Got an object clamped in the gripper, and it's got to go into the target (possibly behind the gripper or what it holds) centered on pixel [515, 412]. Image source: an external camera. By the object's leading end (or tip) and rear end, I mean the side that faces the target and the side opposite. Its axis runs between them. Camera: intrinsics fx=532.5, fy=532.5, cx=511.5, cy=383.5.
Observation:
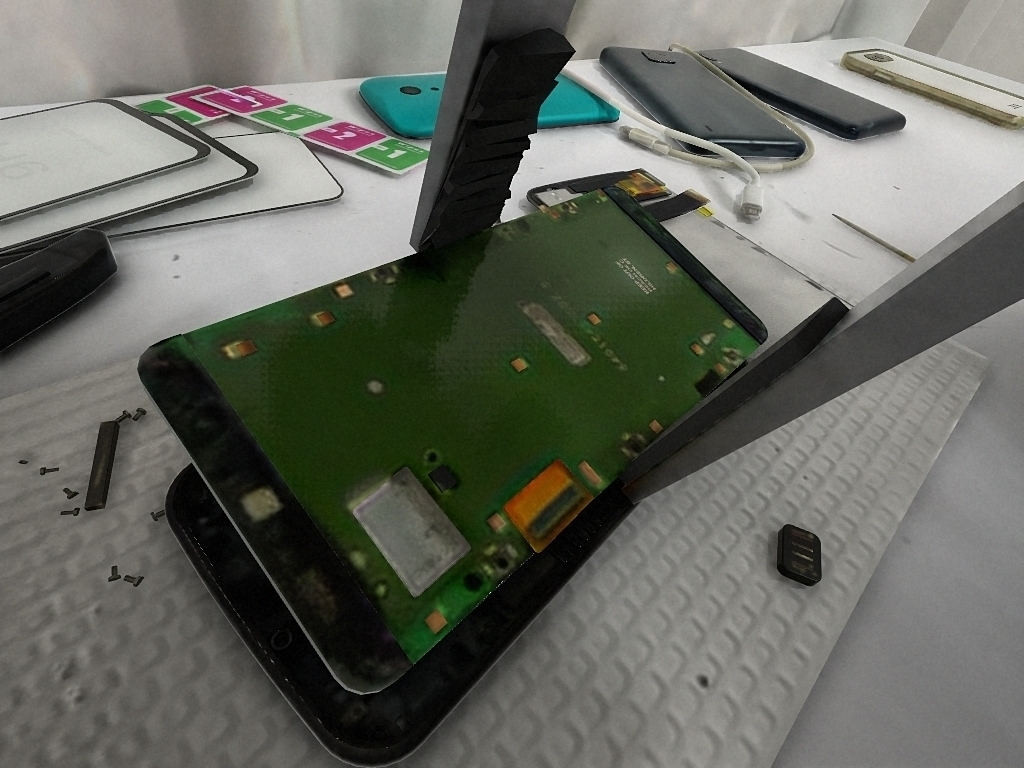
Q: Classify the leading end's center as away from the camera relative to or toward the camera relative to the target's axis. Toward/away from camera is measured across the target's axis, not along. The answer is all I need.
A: Away

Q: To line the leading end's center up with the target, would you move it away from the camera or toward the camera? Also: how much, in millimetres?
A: 2.5 mm toward

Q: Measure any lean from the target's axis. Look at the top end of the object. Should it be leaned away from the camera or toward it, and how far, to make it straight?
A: Away from the camera, 7.5 degrees

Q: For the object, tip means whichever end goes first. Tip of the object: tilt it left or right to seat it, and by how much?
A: Right by 14.2°

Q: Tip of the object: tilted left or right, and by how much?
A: Left by 14.2°

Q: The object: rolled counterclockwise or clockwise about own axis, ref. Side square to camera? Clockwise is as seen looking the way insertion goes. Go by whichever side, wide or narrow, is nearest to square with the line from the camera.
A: Clockwise

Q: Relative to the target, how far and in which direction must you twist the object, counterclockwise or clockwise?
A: Twist it 1.9° counterclockwise.

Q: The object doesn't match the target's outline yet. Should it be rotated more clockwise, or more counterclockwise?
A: It should be rotated more counterclockwise.

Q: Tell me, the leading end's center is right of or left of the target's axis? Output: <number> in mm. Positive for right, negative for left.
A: 1.4

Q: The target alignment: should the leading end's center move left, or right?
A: Left

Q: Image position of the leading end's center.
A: (534, 350)

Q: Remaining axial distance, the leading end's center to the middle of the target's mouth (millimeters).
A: 18.7 mm

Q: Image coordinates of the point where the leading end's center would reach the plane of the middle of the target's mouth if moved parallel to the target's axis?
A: (522, 406)
